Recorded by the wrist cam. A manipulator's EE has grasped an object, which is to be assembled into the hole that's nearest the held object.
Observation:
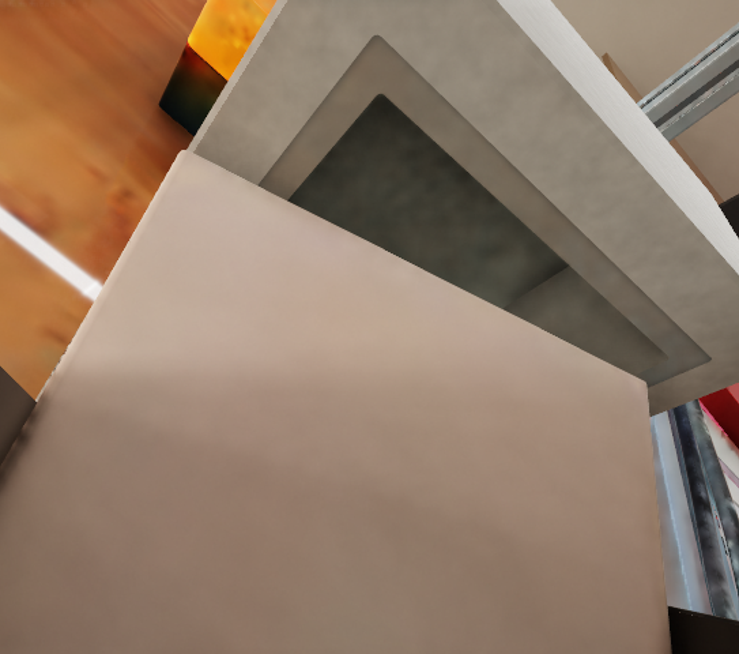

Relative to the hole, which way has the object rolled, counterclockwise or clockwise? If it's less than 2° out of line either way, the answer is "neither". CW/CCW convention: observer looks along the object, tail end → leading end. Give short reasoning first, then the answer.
Across its leading end, its midline runs from [144, 294] to [491, 435]
Matched to the hole, that would run from [152, 278] to [471, 440]
So it's rolled about 10° counterclockwise
Answer: Counterclockwise
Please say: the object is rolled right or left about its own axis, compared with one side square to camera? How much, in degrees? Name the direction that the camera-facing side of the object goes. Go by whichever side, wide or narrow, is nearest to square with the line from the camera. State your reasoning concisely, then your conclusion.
Across its leading end, its midline runs from [144, 294] to [491, 435]
Square to the camera, that would run from [147, 325] to [522, 418]
So it's rolled about 19° right
Answer: Right, 19°
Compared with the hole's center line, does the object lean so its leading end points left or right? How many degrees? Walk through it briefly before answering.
Leading end at [337, 372]
30 mm back along its center line: [283, 588]
If it were straight, that would be at [289, 577]
The difference has a component of 7.9 px left
At about 8.51 px/mm, that's 7.9 / 8.51 = 0.9 mm
Its tail end leans asin(0.9 / 30) = 2° that way, so its leading end points right
Answer: Right, 2°
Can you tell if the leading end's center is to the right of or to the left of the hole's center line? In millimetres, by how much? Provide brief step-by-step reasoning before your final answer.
Leading end at [337, 372], hole at [397, 350]
Gap along the axis ≈ 10.5 mm
Pushed straight in, it lands at [348, 324]
Its miss has a component of 52.1 px left
Scale that way ≈ 5.91 px/mm
Offset = 52.1 / 5.91 = 8.8 mm
Answer: Left, 8.8 mm
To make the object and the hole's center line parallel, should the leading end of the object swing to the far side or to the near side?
Far side
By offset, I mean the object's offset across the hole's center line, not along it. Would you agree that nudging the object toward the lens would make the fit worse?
Yes
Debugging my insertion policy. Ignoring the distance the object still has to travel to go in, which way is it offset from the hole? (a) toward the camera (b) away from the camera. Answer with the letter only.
a
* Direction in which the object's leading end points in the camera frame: [0.19, -0.84, 0.51]
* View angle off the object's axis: 65°
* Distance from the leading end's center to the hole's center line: 9.8 mm
